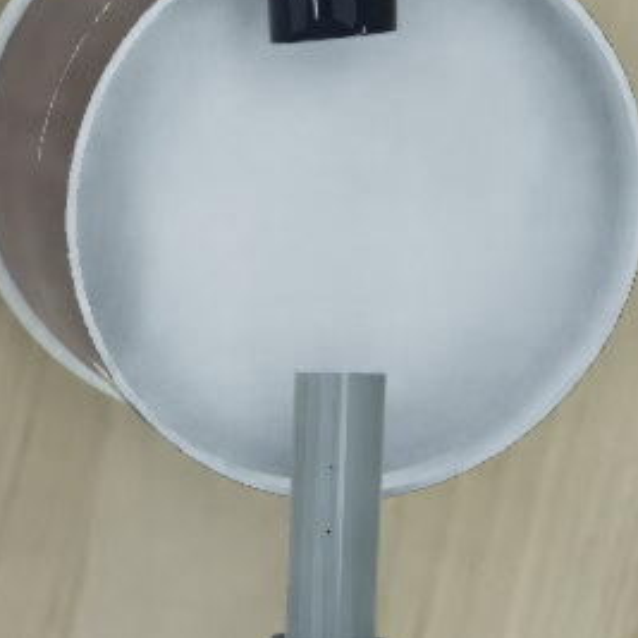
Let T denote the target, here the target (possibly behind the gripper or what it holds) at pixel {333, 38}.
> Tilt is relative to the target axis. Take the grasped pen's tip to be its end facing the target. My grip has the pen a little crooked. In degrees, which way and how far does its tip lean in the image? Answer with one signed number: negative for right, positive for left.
-5°
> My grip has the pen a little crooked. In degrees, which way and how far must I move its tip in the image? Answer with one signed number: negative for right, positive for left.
5°
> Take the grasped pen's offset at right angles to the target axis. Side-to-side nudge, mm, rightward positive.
1.1 mm
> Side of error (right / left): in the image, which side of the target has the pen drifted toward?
Left
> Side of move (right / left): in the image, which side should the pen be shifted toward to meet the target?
Right
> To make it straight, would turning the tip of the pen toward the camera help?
Yes
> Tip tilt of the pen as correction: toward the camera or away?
As correction, the tip should be tilted 11° toward the camera.
